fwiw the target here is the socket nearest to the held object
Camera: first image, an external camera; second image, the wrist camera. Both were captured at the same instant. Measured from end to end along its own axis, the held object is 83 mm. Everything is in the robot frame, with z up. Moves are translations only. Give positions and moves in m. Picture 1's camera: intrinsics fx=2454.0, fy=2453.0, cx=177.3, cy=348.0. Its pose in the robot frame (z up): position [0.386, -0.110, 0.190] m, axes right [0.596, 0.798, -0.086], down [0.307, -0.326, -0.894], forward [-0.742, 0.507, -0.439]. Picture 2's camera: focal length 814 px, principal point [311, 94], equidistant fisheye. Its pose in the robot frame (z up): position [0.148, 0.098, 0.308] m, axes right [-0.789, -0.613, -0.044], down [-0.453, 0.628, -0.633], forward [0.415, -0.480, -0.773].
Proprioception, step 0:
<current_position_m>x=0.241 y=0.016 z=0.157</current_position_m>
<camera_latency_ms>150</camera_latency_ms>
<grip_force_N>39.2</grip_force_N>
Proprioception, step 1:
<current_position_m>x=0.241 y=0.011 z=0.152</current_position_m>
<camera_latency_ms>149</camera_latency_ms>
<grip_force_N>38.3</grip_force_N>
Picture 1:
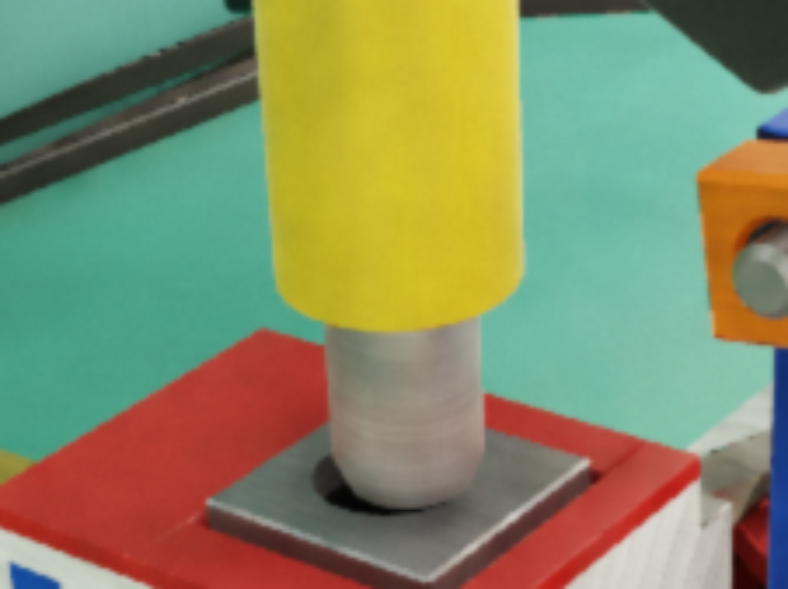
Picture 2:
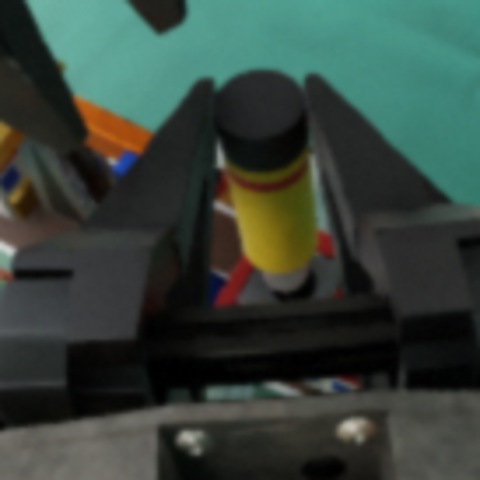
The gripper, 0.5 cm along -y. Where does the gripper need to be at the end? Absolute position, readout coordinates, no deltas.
x=0.241 y=0.006 z=0.152
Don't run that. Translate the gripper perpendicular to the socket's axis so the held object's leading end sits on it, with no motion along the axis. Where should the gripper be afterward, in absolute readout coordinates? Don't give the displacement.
x=0.238 y=0.011 z=0.152
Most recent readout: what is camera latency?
149 ms
